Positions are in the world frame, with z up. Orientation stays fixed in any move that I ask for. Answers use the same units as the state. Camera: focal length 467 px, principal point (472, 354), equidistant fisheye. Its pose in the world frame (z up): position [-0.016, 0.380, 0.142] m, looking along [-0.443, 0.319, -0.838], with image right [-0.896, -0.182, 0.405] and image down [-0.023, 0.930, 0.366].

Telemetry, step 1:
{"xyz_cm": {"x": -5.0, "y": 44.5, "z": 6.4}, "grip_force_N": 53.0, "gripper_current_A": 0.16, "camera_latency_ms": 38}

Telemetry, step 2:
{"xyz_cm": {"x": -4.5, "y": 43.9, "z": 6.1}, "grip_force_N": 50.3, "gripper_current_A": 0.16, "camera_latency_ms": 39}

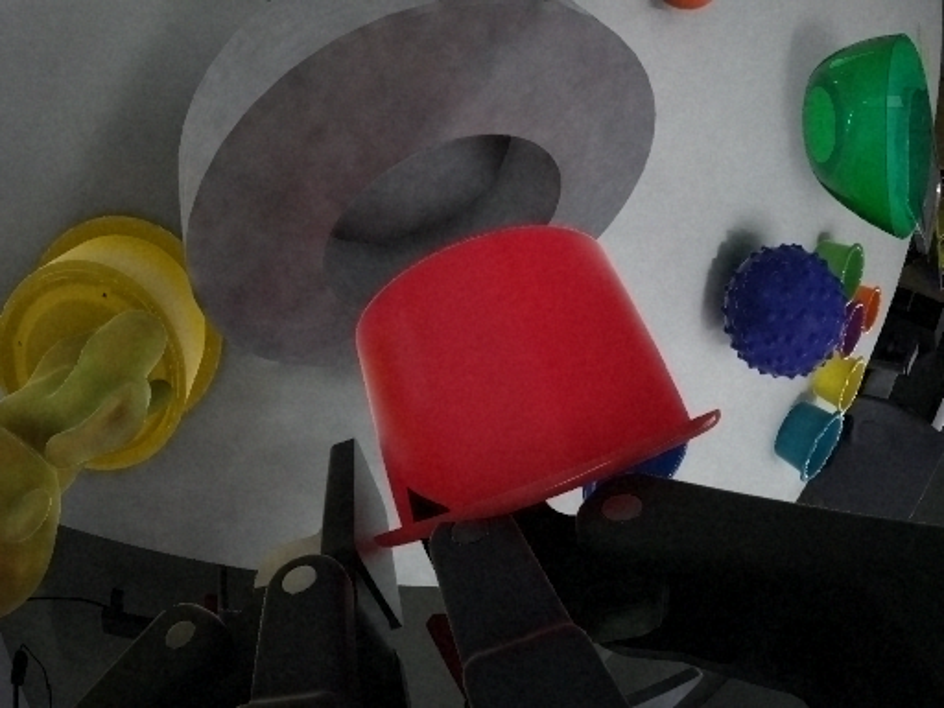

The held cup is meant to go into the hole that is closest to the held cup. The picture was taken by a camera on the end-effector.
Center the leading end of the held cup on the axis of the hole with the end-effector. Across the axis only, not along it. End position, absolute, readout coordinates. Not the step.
{"x": -4.5, "y": 43.9, "z": 6.1}
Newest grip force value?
50.3 N
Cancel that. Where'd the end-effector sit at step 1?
{"x": -5.0, "y": 44.5, "z": 6.4}
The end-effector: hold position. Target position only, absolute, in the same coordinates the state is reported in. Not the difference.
{"x": -4.5, "y": 43.9, "z": 6.1}
